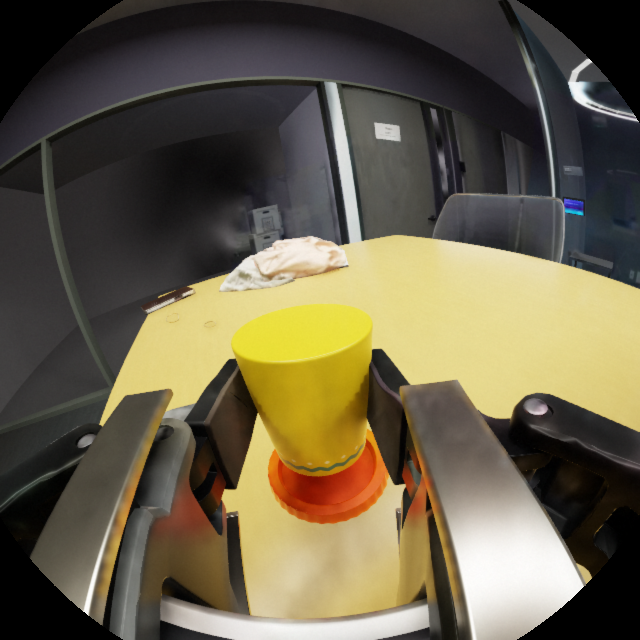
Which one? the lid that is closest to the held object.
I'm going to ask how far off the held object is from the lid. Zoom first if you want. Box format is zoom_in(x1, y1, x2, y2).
zoom_in(180, 290, 450, 560)
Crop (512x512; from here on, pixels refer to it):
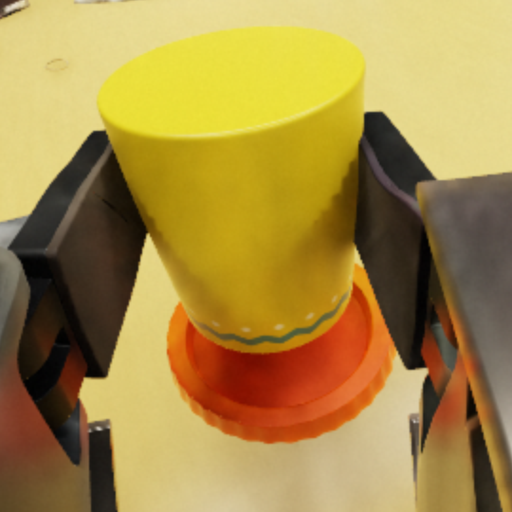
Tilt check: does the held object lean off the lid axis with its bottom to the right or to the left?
left
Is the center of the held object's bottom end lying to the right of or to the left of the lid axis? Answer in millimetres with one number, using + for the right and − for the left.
-0.1
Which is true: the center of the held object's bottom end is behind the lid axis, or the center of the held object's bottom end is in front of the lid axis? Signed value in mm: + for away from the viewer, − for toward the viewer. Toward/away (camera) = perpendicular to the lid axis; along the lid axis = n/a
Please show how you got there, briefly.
Bottom at x=267, y=287, lid at x=277, y=325
Gap along the axis ≈ 7.8 mm
Pushed straight in, it lands at x=272, y=308
Its miss has a component of 17.0 px away from the viewer
Scale that way ≈ 3.68 px/mm
Offset = 17.0 / 3.68 = 4.6 mm
Answer: +4.6
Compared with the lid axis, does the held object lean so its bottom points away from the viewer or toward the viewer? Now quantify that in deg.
toward, 4 degrees
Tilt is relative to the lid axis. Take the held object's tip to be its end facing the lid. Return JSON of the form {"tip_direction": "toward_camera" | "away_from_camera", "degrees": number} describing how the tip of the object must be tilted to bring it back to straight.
{"tip_direction": "away_from_camera", "degrees": 4}
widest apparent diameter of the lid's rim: 184 px
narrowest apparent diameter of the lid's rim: 144 px
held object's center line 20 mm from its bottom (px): x=253, y=214
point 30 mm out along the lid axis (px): x=253, y=228
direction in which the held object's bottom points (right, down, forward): [0.12, 0.93, 0.35]
